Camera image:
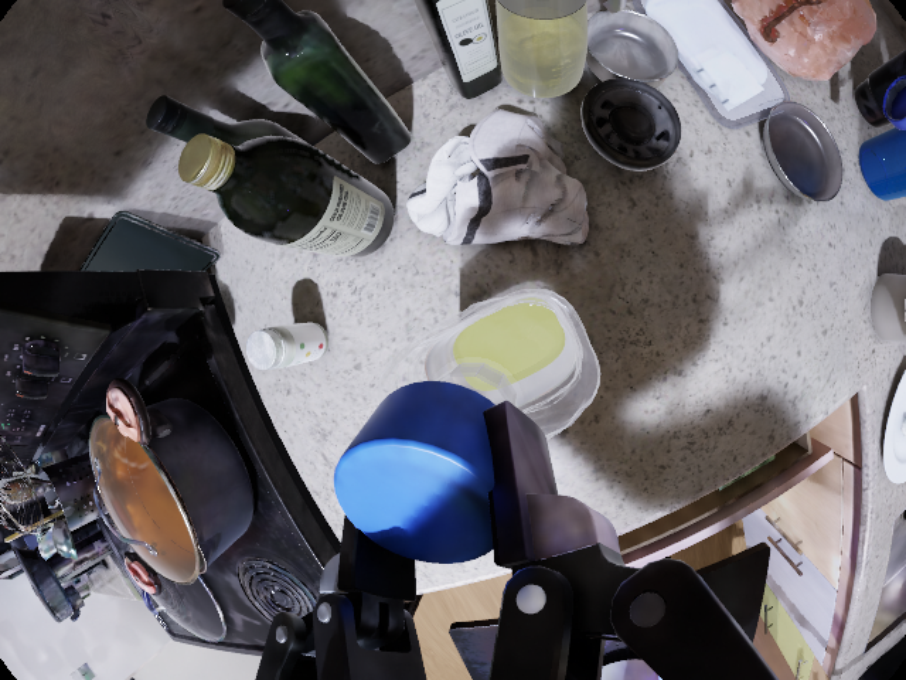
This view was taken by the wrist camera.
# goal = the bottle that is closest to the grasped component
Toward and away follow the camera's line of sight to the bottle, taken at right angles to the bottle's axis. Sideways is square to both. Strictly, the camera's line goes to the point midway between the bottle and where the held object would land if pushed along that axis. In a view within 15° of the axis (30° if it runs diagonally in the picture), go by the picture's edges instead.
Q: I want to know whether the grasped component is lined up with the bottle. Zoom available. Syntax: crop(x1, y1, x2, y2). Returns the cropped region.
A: crop(330, 310, 580, 560)
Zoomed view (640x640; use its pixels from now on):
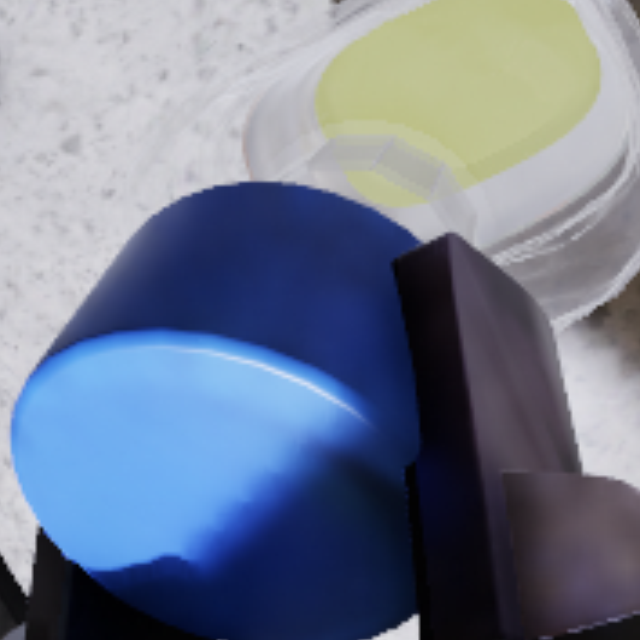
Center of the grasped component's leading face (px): (291, 345)
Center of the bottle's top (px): (345, 286)
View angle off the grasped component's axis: 41°
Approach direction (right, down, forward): [0.20, -0.10, 0.97]
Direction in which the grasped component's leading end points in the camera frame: [0.22, -0.38, 0.90]
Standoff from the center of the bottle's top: 32 mm
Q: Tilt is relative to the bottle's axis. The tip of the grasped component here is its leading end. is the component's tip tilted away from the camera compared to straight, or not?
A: no
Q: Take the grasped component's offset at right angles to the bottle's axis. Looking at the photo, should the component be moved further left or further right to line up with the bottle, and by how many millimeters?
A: Further right, 2 mm
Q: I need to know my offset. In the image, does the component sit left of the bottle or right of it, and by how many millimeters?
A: Left of it, 2 mm
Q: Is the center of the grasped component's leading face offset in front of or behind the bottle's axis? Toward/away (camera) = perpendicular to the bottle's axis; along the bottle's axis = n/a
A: In front
